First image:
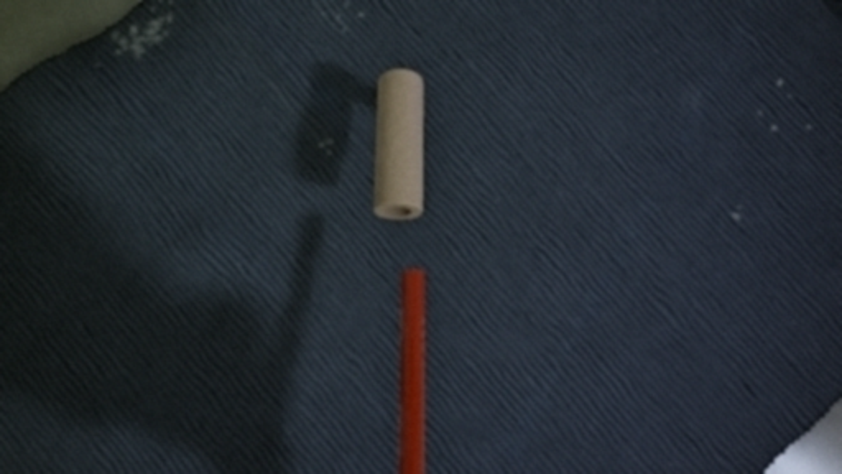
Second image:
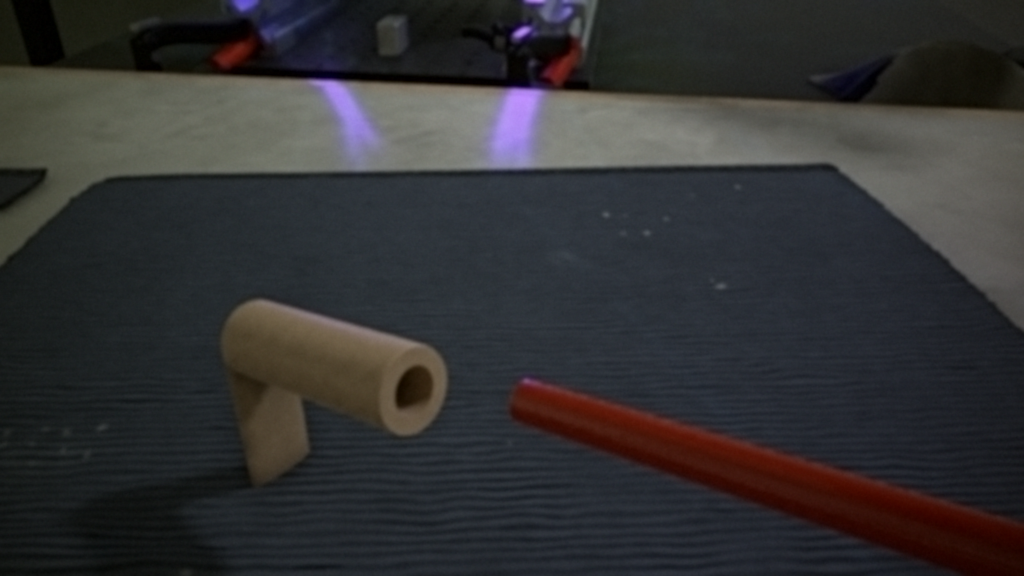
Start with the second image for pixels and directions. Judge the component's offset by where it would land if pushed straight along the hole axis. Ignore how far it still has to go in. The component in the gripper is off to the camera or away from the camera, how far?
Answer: Away from the camera, 3.5 mm.

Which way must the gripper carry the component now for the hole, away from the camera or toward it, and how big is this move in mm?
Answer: Toward the camera, 3.5 mm.

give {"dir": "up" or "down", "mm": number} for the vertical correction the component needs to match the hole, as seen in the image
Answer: {"dir": "down", "mm": 3.9}
